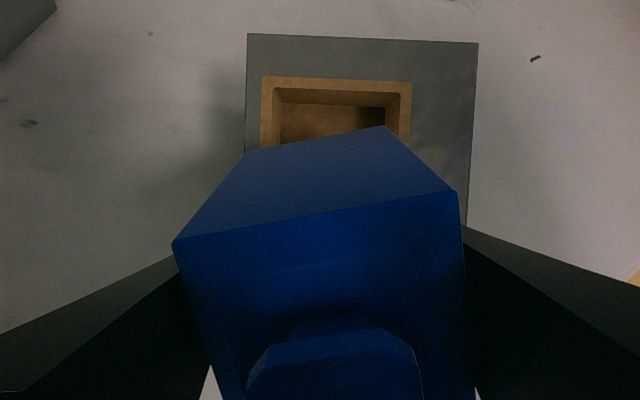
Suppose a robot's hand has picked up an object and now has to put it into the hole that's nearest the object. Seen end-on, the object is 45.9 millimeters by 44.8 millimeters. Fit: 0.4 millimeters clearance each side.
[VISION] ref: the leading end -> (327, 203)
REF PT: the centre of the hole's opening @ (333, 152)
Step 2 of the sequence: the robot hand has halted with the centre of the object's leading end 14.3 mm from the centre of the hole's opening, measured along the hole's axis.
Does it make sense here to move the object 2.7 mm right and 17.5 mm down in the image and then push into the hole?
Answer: No. That move goes the wrong way. Tilt the object's back end 14 degrees up in the image, pivoting on its leading end. Twist it 13 degrees clockwise, as seen from its back end. Shift the object 2.7 mm right and 17.5 mm up in the image. Then guide it straight in.
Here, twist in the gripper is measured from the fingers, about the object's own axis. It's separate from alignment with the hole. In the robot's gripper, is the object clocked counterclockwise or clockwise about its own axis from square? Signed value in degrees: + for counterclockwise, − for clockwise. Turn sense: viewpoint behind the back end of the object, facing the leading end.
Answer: 7
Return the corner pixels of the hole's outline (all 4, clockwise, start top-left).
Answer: (272, 87), (400, 92), (394, 217), (268, 212)
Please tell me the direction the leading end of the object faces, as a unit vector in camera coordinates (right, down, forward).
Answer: [0.00, -0.32, 0.95]
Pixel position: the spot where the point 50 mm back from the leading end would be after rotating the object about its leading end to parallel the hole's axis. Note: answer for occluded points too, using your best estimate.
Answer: (331, 222)
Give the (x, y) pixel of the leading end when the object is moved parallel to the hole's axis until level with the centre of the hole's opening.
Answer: (326, 200)
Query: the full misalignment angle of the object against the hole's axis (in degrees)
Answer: 14 degrees
